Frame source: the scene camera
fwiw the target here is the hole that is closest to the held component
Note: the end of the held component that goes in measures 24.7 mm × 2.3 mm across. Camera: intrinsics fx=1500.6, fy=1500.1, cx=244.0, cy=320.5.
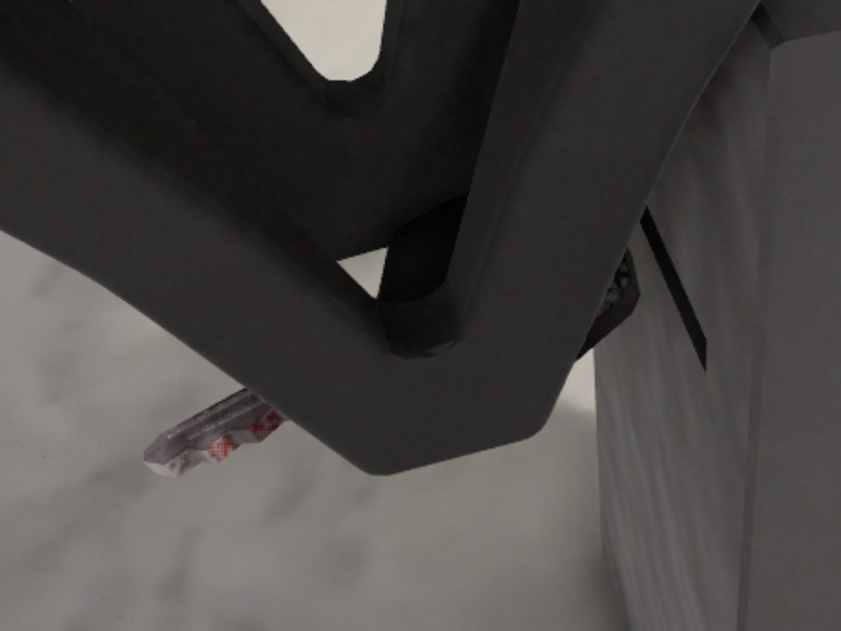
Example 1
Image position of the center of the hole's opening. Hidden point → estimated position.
(656, 244)
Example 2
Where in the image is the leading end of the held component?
(617, 224)
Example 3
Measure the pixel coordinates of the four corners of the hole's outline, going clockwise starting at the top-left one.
(613, 130), (707, 339), (706, 374), (614, 164)
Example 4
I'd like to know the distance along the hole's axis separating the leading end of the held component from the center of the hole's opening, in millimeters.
2.4 mm
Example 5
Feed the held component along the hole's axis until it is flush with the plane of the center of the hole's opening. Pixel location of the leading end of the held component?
(647, 219)
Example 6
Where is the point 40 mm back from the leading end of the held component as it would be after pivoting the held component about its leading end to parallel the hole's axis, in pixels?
(132, 319)
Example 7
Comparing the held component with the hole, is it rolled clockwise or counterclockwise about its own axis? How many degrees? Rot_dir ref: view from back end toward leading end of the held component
Clockwise, 1°
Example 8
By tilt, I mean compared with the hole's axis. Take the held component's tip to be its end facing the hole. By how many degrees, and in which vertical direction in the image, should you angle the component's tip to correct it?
16° down
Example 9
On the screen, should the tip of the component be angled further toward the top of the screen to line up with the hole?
No
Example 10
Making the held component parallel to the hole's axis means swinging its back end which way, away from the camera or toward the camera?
Toward
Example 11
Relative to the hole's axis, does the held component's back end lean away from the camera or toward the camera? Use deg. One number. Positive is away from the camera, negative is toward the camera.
14
